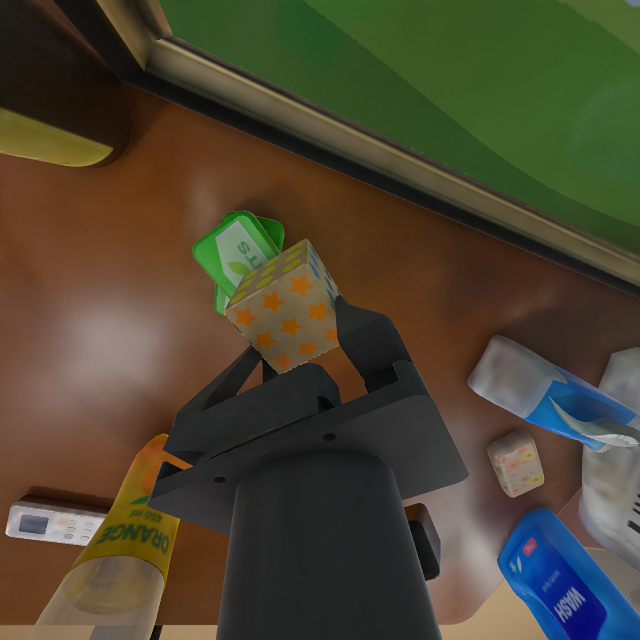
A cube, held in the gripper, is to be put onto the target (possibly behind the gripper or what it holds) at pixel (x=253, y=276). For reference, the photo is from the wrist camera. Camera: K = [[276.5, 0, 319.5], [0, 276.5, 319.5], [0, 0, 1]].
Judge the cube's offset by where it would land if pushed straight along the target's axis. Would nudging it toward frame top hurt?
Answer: No
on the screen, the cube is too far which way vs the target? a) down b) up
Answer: a
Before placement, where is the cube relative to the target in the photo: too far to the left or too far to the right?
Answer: It's too far to the right.
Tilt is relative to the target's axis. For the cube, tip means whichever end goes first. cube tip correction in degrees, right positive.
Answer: -5.9
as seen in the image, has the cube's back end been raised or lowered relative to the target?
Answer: it's been lowered.
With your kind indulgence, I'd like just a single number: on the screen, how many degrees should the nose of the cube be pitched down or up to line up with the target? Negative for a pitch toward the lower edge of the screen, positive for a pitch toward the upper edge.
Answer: -7.8°
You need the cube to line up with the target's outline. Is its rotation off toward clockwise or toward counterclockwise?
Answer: It's off toward clockwise.
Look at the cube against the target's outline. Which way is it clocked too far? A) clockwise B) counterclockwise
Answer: A
